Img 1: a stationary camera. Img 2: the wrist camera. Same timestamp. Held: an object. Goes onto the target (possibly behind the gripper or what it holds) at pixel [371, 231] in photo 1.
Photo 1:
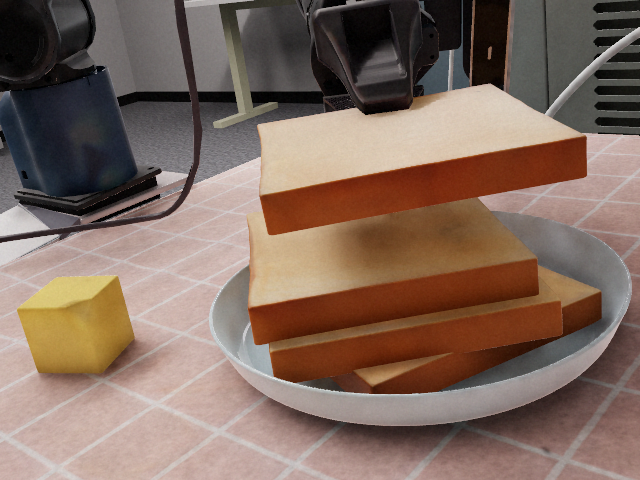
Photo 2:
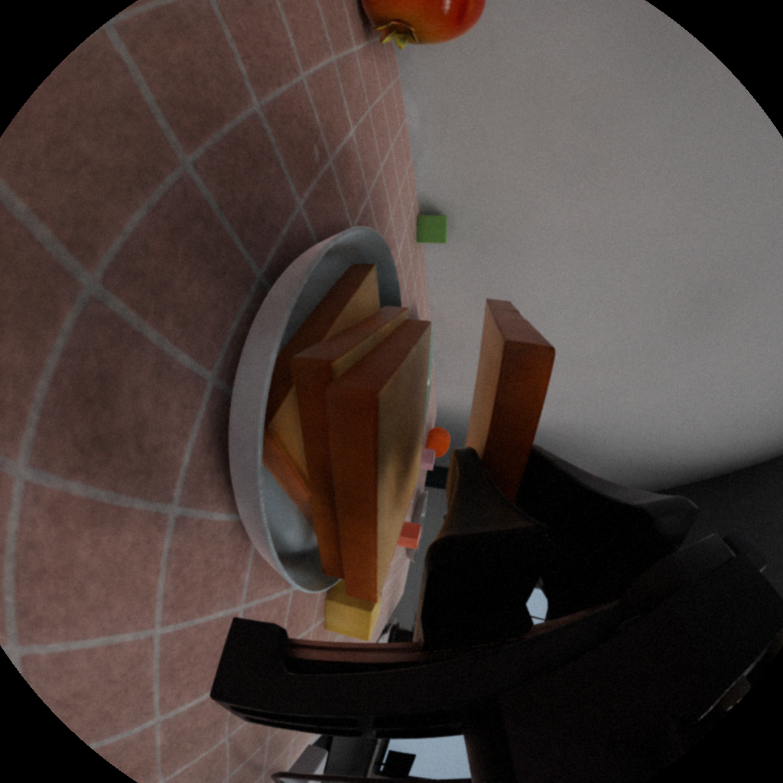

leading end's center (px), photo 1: (400, 165)
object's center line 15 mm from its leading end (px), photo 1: (395, 129)
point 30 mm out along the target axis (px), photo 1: (363, 166)
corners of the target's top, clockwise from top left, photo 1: (246, 212), (460, 176), (542, 257), (247, 309)
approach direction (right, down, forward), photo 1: [0.14, 0.92, 0.36]
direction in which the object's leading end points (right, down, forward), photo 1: [0.16, 0.92, 0.36]
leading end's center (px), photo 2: (475, 424)
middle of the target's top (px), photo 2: (408, 450)
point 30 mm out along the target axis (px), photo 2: (468, 459)
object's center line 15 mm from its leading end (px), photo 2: (504, 428)
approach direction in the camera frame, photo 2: [-0.97, -0.12, 0.21]
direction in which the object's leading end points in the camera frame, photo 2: [-0.97, -0.13, 0.20]
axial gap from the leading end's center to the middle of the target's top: 31 mm
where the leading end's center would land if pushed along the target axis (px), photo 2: (414, 416)
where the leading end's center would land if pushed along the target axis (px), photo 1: (407, 234)
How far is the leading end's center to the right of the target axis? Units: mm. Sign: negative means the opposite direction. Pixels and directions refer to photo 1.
15
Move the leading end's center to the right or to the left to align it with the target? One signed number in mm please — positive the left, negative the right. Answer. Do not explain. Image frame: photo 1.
15
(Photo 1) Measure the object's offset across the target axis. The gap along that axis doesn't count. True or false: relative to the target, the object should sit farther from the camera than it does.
True
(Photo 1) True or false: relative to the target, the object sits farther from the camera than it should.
False
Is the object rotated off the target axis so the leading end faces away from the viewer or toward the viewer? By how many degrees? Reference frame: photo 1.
0 degrees
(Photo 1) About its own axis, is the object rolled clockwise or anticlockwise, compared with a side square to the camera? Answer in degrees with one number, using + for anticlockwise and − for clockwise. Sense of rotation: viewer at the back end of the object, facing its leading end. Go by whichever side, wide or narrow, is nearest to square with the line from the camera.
8
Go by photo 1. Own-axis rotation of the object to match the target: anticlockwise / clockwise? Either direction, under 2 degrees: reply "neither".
neither
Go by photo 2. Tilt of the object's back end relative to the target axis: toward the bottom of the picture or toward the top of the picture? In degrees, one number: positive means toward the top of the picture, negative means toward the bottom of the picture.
-1
